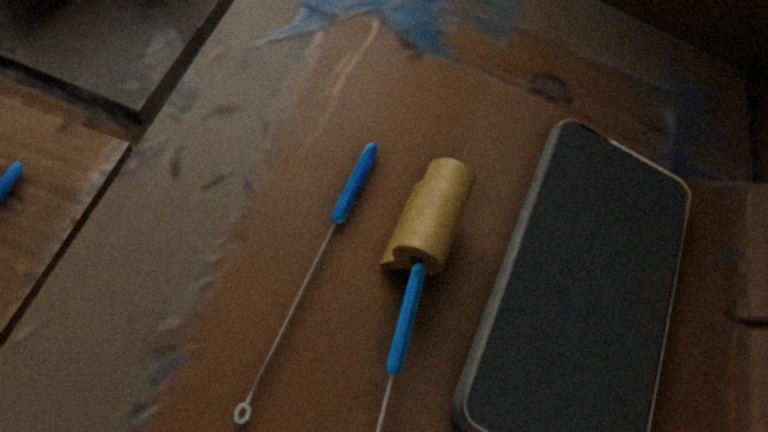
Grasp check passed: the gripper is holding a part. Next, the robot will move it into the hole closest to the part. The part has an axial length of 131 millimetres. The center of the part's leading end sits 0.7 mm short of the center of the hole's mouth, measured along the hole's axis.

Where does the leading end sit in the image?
(420, 264)
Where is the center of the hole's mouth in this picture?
(416, 261)
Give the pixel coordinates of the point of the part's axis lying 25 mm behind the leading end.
(405, 321)
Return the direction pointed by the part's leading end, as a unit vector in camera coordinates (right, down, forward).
[0.25, -0.78, 0.57]
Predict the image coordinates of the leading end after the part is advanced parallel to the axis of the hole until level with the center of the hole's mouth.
(420, 263)
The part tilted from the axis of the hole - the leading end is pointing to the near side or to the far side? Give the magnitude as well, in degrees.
6 deg to the far side
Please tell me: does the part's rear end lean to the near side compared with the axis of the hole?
yes
